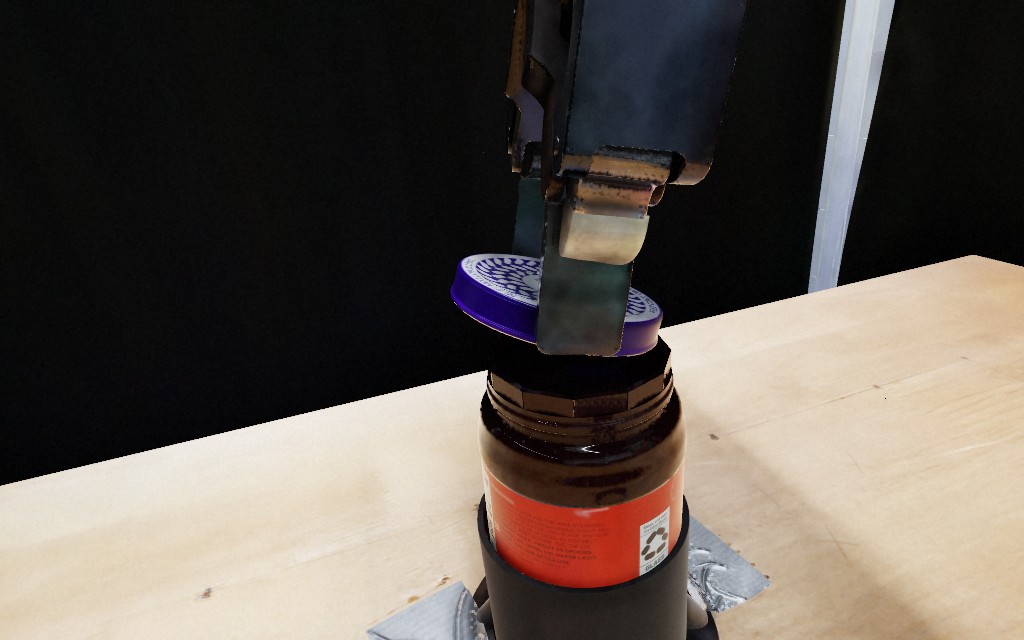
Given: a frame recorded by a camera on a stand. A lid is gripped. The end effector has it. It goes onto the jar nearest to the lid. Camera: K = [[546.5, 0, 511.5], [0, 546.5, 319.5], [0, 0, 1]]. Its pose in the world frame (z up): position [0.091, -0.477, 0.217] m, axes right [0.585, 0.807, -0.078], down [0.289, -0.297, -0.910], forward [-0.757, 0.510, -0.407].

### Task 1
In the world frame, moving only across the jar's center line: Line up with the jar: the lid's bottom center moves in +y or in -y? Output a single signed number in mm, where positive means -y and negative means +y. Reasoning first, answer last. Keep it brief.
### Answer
Move right ≈ 7.1 mm, along [0.64, 0.77, 0.00]
Move away from the camera ≈ 1.0 mm, along [-0.77, 0.64, 0.00]
y: 7.1 × 0.77 + 1.0 × 0.64 = 6.1 mm
Answer: -6.1
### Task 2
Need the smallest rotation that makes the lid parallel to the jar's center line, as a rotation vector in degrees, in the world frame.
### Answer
[17, -6, 0]
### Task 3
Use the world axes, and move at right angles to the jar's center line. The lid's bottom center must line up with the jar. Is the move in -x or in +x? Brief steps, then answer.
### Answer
Move right ≈ 7.1 mm, along [0.64, 0.77, 0.00]
Move away from the camera ≈ 1.0 mm, along [-0.77, 0.64, 0.00]
x: 7.1 × 0.64 + 1.0 × -0.77 = 3.8 mm
Answer: +x
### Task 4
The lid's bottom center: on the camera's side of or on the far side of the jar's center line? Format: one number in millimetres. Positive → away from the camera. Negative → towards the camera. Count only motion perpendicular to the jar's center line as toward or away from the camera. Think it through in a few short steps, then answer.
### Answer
Bottom at (553, 312), jar at (577, 350)
Gap along the axis ≈ 14.2 mm
Pushed straight on, it lands at (555, 352)
Its miss has a component of 1.4 px towards the camera
Scale that way ≈ 1.43 px/mm
Offset = 1.4 / 1.43 = 1.0 mm
Answer: -1.0
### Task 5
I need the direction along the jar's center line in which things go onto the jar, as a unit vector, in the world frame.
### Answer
[0.00, 0.00, -1.00]
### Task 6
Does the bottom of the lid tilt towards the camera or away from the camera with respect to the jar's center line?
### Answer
towards
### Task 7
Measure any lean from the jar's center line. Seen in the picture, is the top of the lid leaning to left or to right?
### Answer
right
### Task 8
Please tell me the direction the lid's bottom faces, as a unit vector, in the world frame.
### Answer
[-0.10, -0.29, -0.95]
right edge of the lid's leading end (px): (655, 336)
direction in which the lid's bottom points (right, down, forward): [-0.21, 0.93, 0.31]
